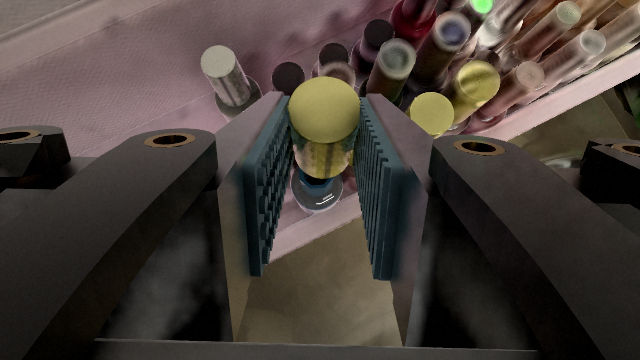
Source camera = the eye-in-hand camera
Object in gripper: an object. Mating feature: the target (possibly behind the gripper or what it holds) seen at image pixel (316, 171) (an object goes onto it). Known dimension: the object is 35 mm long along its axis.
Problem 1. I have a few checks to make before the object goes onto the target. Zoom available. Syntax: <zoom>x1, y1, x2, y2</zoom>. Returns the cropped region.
<zoom>260, 80, 400, 220</zoom>
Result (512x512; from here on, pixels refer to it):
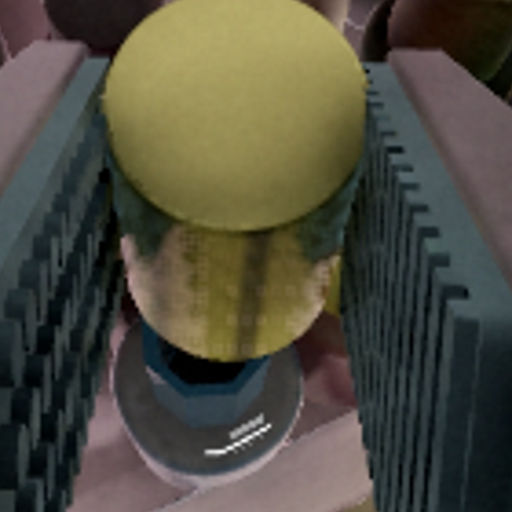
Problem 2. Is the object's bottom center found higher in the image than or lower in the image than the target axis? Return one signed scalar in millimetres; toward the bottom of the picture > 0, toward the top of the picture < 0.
-3
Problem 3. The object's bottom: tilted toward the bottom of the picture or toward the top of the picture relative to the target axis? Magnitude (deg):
6 degrees down
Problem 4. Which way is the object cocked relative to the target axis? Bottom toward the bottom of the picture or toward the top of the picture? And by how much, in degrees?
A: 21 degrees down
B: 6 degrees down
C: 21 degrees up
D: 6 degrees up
B
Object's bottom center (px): [229, 262]
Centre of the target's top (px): [206, 333]
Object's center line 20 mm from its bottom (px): [233, 183]
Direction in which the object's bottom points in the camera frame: [-0.01, 0.26, 0.96]
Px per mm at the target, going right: 8.4
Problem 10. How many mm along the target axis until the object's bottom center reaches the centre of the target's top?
Hard to tell from nearly end-on: probably 18 to 34 mm. A side view would settle it.
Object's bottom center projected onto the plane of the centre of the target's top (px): [227, 310]
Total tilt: 6 degrees
